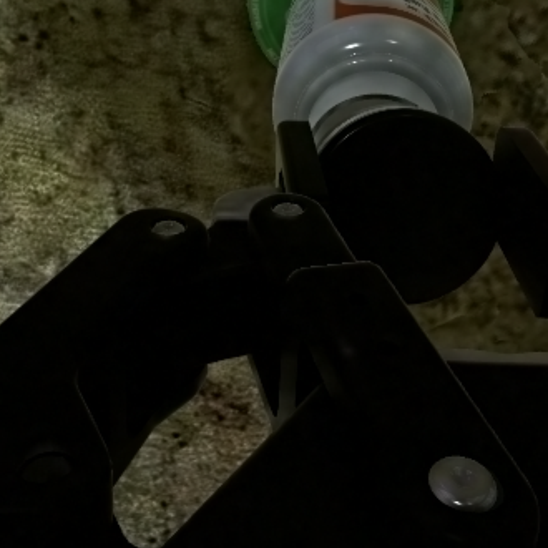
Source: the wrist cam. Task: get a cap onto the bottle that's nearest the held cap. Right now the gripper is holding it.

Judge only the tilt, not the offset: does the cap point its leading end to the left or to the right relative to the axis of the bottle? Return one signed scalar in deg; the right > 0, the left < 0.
-8
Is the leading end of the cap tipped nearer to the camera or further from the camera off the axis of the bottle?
further
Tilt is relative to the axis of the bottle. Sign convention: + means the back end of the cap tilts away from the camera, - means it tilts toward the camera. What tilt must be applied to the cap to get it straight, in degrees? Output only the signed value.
+18
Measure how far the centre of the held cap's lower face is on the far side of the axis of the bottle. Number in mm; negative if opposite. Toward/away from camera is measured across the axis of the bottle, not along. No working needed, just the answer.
5
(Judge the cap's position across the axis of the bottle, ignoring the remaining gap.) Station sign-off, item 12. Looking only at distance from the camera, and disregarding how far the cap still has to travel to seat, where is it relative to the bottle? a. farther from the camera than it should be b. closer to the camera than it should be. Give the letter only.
a
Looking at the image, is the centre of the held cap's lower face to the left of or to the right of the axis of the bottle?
right
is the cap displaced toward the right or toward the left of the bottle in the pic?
toward the right
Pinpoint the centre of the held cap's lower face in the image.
(392, 195)
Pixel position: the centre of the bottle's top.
(375, 158)
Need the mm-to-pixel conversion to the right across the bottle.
4.5
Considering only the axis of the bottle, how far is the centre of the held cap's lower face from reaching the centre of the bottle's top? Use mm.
8 mm
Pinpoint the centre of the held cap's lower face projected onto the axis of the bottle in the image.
(377, 176)
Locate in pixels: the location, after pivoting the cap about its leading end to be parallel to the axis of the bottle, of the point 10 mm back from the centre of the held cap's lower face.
(395, 219)
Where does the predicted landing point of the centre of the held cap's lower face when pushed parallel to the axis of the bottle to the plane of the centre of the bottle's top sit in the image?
(389, 176)
